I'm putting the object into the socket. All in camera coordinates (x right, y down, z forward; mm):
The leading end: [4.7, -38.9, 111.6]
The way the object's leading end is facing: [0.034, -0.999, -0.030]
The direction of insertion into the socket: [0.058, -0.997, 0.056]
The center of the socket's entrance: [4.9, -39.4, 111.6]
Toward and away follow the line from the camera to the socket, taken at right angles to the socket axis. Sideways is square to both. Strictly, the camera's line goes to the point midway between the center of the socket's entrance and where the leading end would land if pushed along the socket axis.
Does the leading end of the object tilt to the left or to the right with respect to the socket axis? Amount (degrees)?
left, 1°
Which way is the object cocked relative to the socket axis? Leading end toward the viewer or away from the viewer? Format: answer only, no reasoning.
toward
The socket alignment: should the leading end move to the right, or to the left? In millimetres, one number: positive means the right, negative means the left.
0.2
